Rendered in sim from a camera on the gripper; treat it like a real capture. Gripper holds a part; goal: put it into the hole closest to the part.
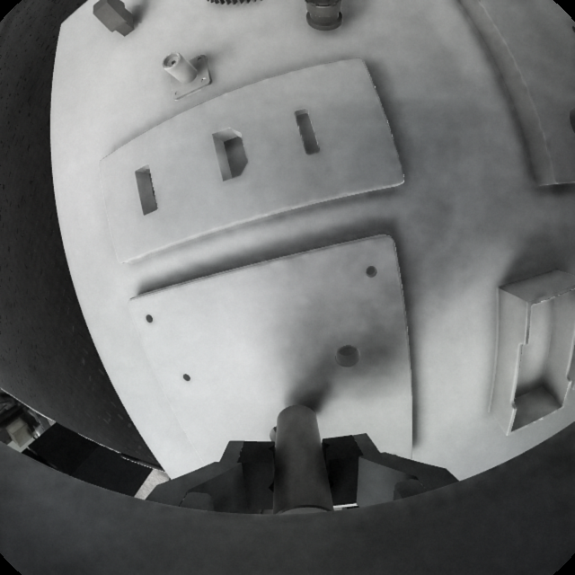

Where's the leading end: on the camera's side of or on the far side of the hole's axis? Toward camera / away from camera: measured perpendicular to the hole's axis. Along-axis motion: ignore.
camera's side

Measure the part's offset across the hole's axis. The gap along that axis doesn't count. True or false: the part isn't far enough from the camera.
True

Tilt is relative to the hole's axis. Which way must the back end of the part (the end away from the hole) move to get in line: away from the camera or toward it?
Away from the camera

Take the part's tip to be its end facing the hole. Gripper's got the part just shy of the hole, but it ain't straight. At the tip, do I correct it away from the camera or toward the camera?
Toward

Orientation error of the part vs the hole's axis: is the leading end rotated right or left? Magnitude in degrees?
left, 8 degrees
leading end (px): [296, 420]
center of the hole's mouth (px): [288, 437]
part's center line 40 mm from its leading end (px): [302, 497]
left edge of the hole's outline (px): [269, 434]
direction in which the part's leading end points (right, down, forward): [-0.01, -0.12, 0.99]
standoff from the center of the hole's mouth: 5.6 mm
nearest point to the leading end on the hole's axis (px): [286, 446]
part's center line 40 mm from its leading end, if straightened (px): [279, 504]
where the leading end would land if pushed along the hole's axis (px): [298, 411]
